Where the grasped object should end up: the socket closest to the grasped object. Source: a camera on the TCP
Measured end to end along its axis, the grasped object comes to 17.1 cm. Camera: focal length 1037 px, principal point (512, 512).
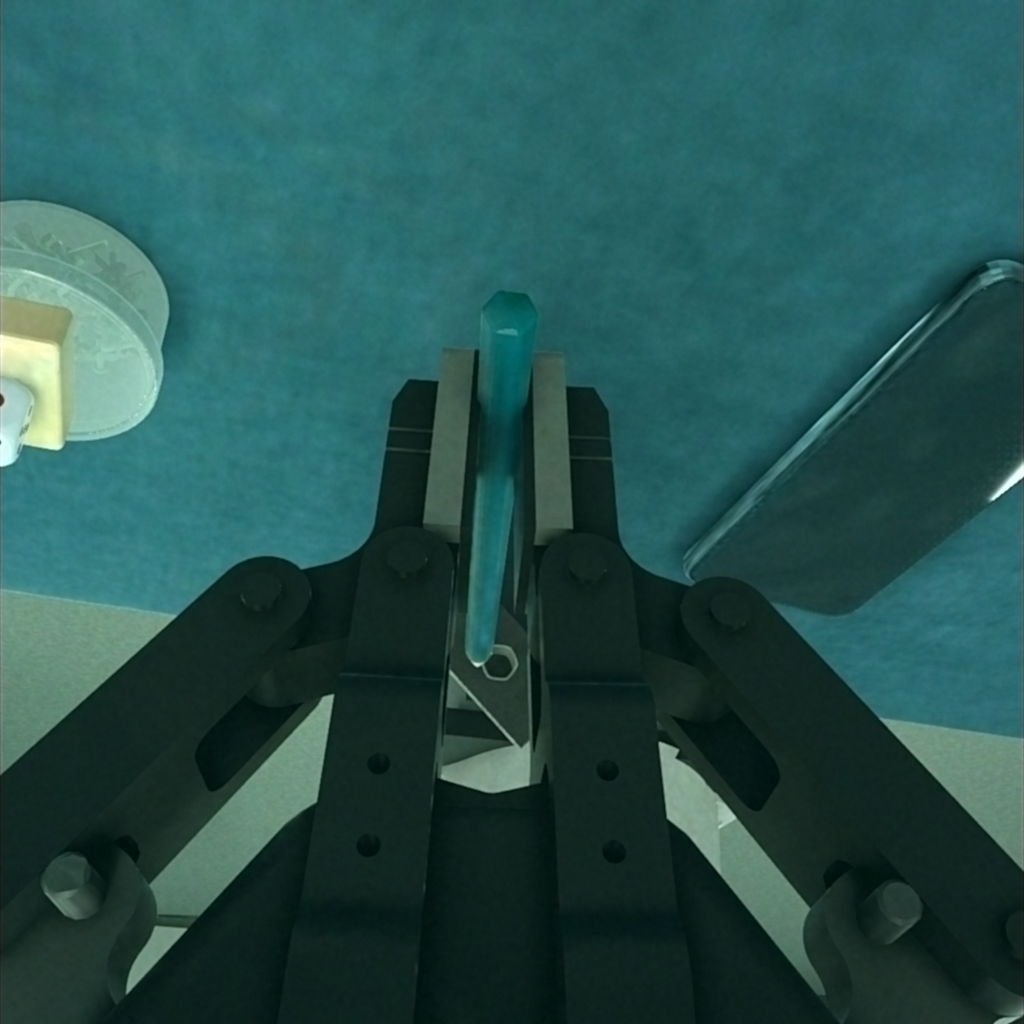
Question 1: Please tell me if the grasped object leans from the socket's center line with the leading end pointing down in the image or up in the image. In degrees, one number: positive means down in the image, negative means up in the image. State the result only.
11.5
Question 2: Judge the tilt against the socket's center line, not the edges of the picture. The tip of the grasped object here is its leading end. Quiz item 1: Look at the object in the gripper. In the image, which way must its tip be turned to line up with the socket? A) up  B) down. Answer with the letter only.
A
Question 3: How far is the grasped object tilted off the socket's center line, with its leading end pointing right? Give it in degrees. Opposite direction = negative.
-1.4
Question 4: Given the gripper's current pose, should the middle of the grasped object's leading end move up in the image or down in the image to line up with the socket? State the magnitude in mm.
1.3 mm up
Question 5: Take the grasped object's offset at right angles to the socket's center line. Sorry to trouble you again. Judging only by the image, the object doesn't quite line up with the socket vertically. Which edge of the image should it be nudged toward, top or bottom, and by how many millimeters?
Top, 1.3 mm
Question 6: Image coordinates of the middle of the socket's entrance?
(499, 662)
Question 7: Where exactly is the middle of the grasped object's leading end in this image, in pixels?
(477, 666)
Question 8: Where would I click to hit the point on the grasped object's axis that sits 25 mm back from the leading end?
(479, 640)
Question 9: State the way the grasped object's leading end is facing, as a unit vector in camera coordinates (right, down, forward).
[-0.06, 0.41, 0.91]
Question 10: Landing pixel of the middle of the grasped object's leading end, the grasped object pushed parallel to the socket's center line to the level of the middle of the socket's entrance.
(477, 666)
